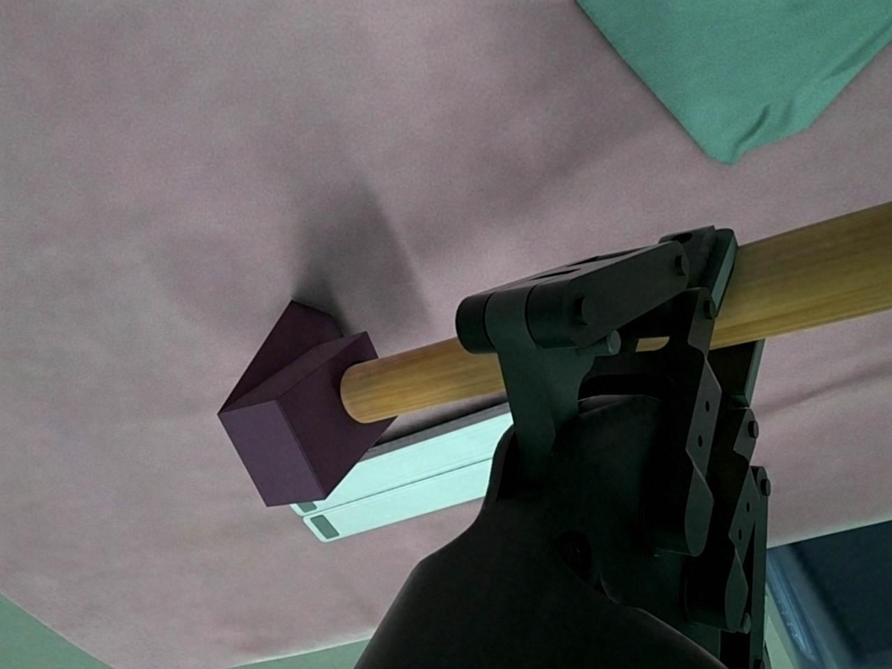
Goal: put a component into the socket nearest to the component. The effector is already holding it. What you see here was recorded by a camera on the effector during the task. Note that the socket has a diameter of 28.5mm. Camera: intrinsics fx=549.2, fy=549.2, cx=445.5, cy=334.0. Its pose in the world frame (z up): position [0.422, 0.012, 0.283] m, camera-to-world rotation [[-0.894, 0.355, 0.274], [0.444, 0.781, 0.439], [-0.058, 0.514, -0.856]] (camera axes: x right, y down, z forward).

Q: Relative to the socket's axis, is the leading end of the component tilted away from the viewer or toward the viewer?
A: Away
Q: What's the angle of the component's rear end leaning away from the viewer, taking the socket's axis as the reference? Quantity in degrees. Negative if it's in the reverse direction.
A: -3
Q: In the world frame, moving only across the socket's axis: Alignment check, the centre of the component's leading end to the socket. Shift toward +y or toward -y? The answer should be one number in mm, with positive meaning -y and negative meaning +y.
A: -5.9
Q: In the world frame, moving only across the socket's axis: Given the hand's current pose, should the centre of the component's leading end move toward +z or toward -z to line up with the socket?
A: -z
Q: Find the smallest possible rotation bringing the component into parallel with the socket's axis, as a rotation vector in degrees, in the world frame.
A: [-1, -2, -3]
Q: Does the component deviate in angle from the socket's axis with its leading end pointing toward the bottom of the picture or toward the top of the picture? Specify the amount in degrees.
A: 1° down
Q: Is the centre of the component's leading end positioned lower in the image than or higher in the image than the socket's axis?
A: Lower
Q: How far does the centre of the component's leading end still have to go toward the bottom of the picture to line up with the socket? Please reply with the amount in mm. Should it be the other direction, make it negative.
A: -2.1
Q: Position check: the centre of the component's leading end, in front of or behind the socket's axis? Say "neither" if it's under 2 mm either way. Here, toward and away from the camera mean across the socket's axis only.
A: In front
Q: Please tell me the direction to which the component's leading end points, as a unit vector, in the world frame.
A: [0.97, 0.05, -0.25]
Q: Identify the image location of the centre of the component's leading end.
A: (359, 394)
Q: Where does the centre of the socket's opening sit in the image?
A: (363, 388)
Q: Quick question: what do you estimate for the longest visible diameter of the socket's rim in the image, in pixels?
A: 58
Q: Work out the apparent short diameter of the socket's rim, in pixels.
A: 35
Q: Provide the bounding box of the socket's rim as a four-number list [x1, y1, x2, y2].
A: [344, 360, 381, 417]
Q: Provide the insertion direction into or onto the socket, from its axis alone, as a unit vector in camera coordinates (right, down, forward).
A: [-0.86, 0.23, 0.46]
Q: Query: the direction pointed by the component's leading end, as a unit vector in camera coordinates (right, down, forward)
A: [-0.83, 0.25, 0.50]
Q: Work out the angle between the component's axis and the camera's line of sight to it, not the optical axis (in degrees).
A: 49
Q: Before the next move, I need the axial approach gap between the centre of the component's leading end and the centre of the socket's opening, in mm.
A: 7.3
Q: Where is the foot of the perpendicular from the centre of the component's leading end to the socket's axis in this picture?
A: (375, 386)
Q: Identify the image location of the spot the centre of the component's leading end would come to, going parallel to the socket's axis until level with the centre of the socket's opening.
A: (346, 397)
